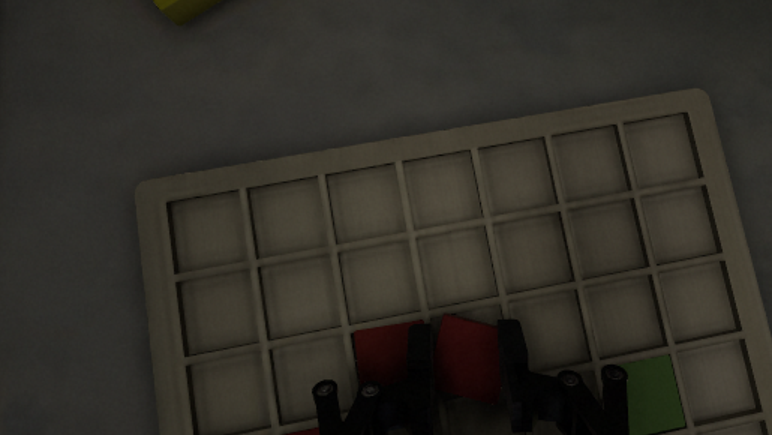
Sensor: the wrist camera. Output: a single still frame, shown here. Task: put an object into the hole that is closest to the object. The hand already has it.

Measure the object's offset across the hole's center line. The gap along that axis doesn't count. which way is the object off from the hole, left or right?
left

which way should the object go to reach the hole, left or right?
right

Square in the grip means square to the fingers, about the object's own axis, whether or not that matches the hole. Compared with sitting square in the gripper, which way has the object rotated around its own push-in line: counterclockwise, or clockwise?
It has rotated clockwise, by 17.4 degrees.

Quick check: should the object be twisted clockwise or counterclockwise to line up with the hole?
counterclockwise

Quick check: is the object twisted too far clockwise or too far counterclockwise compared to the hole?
clockwise

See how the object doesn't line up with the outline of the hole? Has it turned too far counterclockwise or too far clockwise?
clockwise

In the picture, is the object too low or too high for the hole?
It's too low in the picture.

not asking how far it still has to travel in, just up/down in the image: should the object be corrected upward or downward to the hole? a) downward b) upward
b
